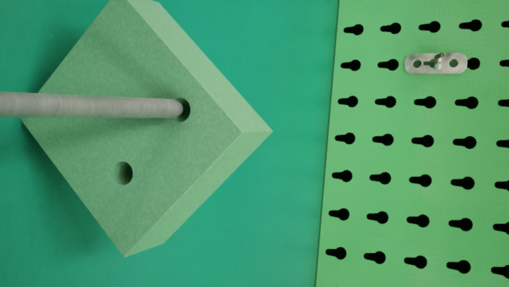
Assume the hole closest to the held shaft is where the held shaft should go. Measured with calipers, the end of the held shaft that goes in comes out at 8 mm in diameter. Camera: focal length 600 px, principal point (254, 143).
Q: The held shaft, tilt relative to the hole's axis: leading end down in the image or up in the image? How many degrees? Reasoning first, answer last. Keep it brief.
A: Leading end at (178, 108)
50 mm back along its center line: (91, 106)
If it were straight, that would be at (107, 106)
The difference has a component of 0.9 px down in the image
At about 2.8 px/mm, that's 0.9 / 2.8 = 0.3 mm
Its back end leans asin(0.3 / 50) = 0° that way
Answer: 0 degrees
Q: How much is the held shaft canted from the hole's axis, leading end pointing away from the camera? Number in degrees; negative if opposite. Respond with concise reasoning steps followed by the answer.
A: If it were straight, the held shaft would be seen about 30° from end-on
It's seen about 39° from end-on
Its back end leans 39 - 30 = 9° farther from the camera, so its leading end points closer to the camera
Answer: -9
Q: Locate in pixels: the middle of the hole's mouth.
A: (179, 109)
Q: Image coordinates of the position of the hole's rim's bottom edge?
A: (179, 122)
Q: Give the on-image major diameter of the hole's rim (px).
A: 25
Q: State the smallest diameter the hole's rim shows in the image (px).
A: 21
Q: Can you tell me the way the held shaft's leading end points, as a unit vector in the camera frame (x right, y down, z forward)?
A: [0.52, -0.03, 0.85]
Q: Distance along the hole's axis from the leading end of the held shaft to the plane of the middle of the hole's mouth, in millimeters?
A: 2.3 mm
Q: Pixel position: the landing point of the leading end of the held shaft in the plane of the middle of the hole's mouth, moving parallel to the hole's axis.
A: (180, 108)
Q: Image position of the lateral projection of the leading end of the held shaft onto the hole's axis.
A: (176, 109)
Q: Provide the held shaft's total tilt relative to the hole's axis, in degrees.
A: 9
